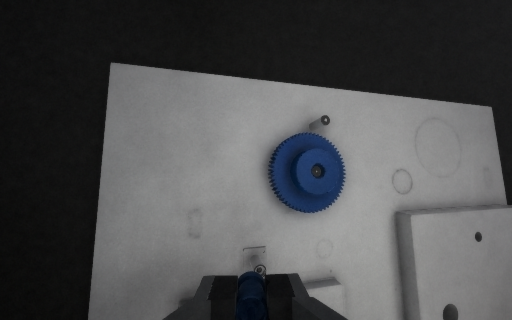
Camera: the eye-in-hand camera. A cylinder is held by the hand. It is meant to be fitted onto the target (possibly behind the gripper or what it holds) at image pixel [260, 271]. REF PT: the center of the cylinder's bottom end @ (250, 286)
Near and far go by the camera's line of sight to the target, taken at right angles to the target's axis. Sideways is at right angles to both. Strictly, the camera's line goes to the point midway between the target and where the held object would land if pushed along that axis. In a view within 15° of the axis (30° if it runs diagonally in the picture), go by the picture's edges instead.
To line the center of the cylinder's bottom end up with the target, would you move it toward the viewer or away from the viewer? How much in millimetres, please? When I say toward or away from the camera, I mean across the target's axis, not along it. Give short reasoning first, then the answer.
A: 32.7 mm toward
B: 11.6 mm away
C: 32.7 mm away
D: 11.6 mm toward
Leading end at (250, 286), target at (260, 271)
Gap along the axis ≈ 27.2 mm
Pushed straight on, it lands at (242, 260)
Its miss has a component of 18.6 px toward the viewer
Scale that way ≈ 1.6 px/mm
Offset = 18.6 / 1.6 = 11.6 mm
Answer: B
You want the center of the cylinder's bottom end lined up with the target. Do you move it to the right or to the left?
right
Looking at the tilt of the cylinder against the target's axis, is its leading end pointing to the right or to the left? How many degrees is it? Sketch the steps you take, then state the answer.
Leading end at (250, 286)
10 mm back along its center line: (250, 302)
If it were straight, that would be at (255, 300)
The difference has a component of 4.6 px to the left
At about 2.53 px/mm, that's 4.6 / 2.53 = 1.8 mm
Its rear end leans asin(1.8 / 10) = 10° that way, so its leading end points to the right
Answer: 10° right
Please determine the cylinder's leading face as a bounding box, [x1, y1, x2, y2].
[235, 270, 265, 301]
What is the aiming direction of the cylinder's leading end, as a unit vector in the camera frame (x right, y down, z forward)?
[-0.04, 0.06, 1.00]
